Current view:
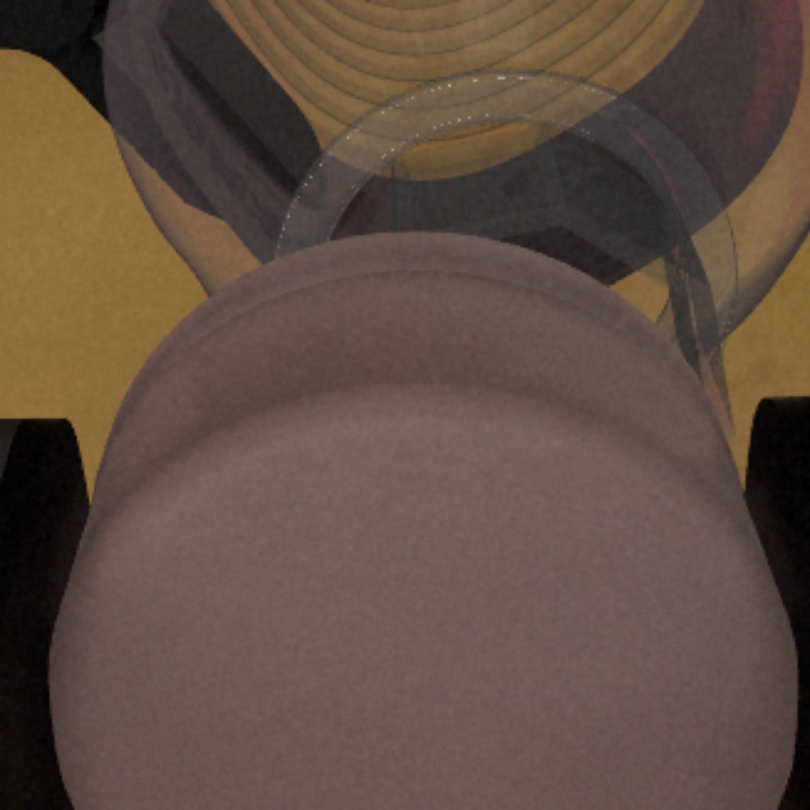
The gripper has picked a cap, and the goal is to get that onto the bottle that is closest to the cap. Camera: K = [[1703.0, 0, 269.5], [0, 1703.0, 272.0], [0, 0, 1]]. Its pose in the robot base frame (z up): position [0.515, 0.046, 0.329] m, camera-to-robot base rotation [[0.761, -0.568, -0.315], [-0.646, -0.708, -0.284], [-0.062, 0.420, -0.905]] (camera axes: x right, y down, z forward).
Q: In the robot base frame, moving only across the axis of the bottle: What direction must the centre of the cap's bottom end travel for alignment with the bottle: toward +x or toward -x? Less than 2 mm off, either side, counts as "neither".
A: +x

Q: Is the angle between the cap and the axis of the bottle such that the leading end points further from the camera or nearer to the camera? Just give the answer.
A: further

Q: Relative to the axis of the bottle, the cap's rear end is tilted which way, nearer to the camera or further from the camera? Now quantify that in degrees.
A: 2 degrees nearer

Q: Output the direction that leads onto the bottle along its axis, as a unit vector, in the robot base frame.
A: [0.00, 0.00, -1.00]

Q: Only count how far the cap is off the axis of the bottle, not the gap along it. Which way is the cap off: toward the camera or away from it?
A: Toward the camera, 4 mm.

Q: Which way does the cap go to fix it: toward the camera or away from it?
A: Away from the camera, 4 mm.

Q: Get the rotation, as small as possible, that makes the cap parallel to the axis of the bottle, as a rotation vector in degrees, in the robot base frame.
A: [1, -1, 0]

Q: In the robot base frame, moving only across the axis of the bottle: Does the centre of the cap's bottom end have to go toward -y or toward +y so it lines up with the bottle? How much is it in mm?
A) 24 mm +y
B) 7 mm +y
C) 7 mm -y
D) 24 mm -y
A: C

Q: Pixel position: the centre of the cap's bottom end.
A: (412, 522)

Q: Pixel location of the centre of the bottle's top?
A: (520, 402)

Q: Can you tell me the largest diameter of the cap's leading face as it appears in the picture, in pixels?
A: 635

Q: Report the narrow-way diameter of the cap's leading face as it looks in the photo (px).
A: 544

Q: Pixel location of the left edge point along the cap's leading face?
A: (103, 545)

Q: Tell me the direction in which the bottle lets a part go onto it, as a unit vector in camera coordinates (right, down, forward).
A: [0.06, -0.42, 0.91]

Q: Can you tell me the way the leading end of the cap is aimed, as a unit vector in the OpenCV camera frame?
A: [0.06, -0.39, 0.92]

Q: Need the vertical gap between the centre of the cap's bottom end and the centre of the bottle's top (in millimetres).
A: 19

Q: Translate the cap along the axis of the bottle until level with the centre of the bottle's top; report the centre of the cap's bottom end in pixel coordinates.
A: (408, 353)

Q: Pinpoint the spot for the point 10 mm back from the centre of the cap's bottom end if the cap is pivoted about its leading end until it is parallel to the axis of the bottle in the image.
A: (416, 645)
